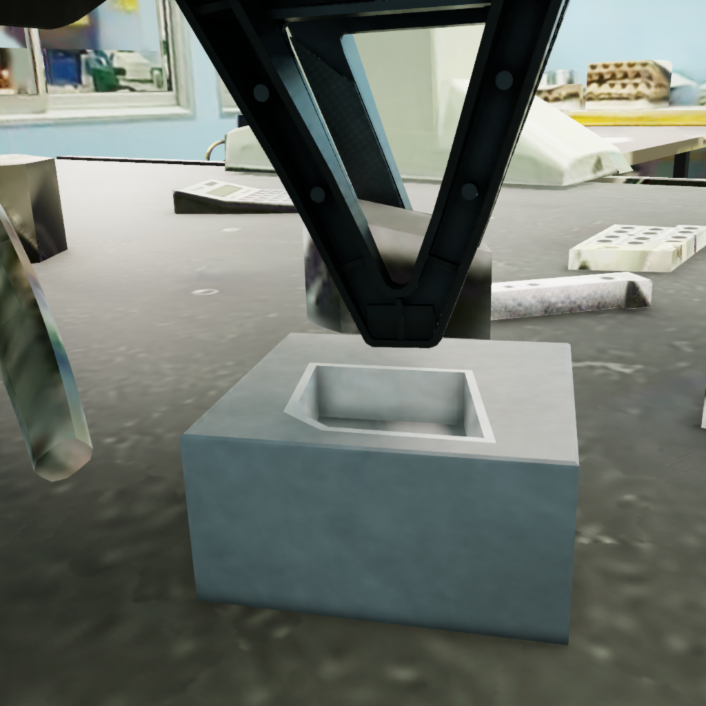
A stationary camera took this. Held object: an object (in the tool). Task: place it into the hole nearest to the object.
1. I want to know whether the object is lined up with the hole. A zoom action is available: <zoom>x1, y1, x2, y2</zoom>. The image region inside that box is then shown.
<zoom>240, 180, 620, 560</zoom>
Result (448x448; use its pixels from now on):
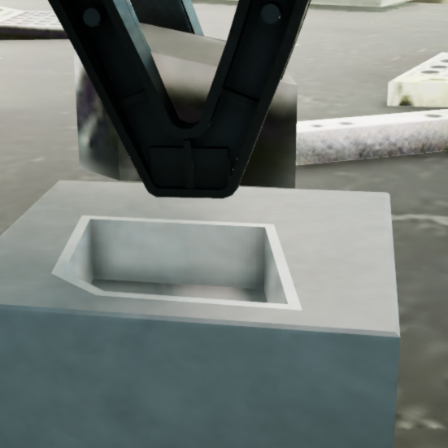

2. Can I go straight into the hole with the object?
Not yet. Move the object 2.2 mm to the left. Then push it straight in.

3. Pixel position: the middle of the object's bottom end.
[187, 156]

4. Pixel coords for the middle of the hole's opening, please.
[176, 256]

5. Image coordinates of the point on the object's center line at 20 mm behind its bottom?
[185, 41]

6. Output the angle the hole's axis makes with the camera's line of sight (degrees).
69°

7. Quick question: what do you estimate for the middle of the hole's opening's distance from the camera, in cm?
17.1 cm

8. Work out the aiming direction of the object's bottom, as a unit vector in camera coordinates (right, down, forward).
[0.03, 0.95, 0.31]

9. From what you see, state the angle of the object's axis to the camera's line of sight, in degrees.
75°

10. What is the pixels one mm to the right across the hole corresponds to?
5.5

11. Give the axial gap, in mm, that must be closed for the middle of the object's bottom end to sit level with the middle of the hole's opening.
18.8 mm

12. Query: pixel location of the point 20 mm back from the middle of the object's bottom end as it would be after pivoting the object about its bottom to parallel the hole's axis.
[185, 41]

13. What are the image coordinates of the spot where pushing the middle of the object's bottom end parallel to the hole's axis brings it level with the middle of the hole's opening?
[188, 256]
